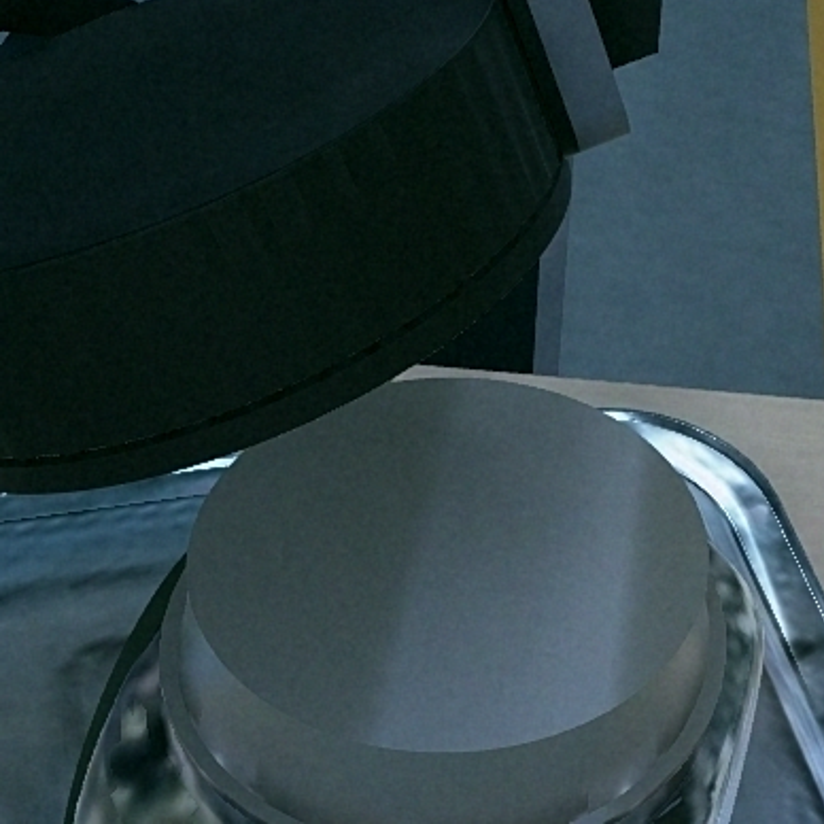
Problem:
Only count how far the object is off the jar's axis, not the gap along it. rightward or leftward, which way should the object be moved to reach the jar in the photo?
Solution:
rightward
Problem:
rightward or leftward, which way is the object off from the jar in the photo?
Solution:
leftward
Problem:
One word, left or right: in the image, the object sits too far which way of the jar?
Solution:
left
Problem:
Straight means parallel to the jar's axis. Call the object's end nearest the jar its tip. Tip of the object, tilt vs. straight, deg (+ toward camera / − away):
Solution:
12°
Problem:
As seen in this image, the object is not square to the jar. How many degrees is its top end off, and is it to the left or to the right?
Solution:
21 degrees, to the left
